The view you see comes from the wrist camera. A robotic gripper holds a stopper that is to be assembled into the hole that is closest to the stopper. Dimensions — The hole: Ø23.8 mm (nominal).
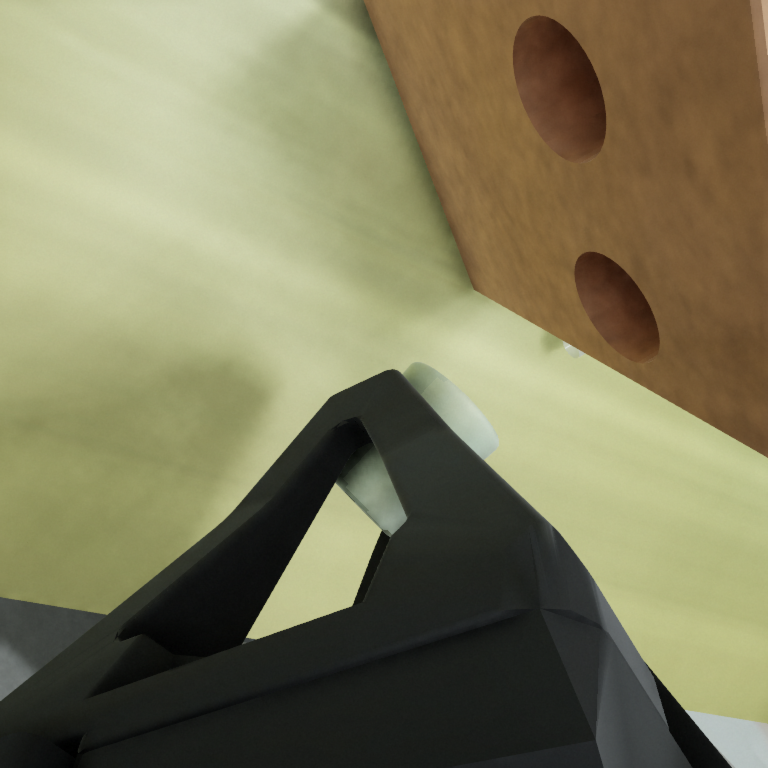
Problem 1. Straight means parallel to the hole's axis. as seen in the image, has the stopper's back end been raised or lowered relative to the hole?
it's been lowered.
